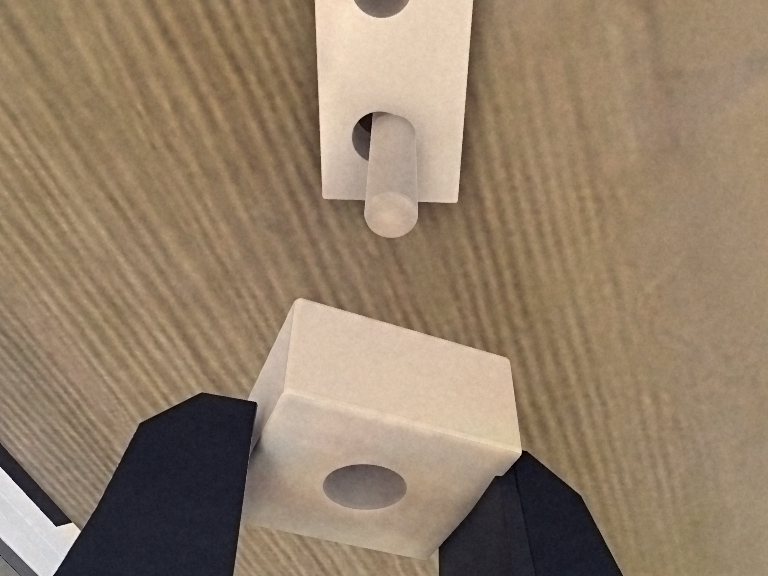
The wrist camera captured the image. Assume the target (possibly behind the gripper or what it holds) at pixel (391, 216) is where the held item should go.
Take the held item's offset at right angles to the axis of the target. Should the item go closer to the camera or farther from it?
Closer
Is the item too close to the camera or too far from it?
Too far
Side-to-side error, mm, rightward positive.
-2.6 mm
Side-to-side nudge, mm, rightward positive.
2.6 mm
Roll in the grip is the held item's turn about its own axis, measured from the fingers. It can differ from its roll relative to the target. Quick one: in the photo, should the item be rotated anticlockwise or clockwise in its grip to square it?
It should be rotated anticlockwise in its grip.
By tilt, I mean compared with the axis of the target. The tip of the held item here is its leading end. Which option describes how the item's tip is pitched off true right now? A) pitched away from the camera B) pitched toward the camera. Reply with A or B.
B
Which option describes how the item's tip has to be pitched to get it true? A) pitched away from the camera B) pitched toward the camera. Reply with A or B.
A
